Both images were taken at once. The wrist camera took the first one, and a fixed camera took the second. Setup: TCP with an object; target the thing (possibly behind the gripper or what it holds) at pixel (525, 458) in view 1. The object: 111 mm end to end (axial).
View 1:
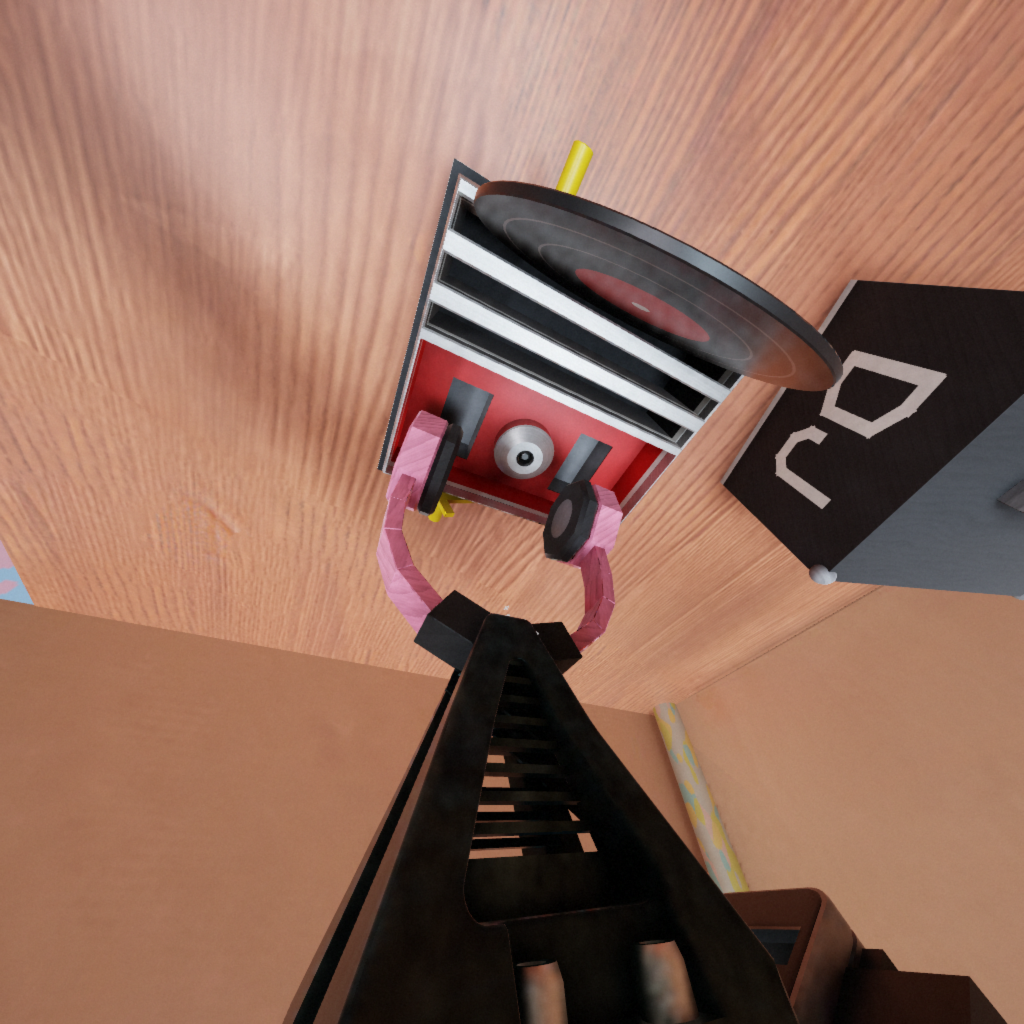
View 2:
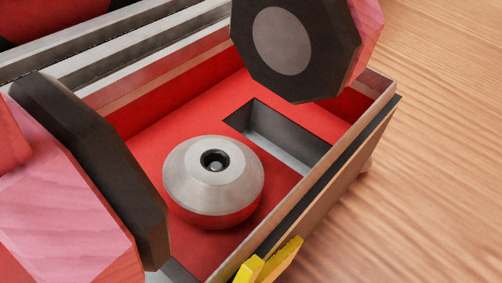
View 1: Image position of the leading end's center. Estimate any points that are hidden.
[508, 474]
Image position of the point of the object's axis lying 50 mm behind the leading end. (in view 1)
[505, 533]
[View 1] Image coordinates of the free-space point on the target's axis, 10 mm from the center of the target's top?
[526, 466]
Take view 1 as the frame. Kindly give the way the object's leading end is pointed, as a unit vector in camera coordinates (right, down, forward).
[0.02, -0.61, 0.79]
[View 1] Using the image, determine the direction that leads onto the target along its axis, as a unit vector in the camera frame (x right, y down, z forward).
[-0.06, -0.61, 0.79]
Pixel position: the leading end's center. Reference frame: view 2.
[206, 146]
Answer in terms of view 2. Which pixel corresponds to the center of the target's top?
[215, 160]
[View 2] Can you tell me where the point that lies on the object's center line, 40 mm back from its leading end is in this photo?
[209, 34]
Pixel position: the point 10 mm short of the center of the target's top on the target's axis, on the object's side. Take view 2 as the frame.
[216, 141]
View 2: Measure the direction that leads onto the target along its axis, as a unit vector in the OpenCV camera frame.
[-0.13, 0.68, 0.72]
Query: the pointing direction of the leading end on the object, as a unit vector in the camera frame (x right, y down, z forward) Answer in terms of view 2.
[-0.11, 0.63, 0.77]
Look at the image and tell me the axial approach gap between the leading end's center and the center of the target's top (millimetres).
19.0 mm
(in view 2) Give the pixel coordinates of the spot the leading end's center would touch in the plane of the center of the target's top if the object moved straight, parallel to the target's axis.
[204, 183]
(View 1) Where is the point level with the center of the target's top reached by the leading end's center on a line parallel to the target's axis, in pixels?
[506, 458]
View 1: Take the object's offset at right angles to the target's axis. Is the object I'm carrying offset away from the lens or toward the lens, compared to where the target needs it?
It's offset toward the lens.
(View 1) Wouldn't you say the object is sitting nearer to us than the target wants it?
Yes
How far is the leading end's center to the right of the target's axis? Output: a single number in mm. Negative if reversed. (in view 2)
-3.3
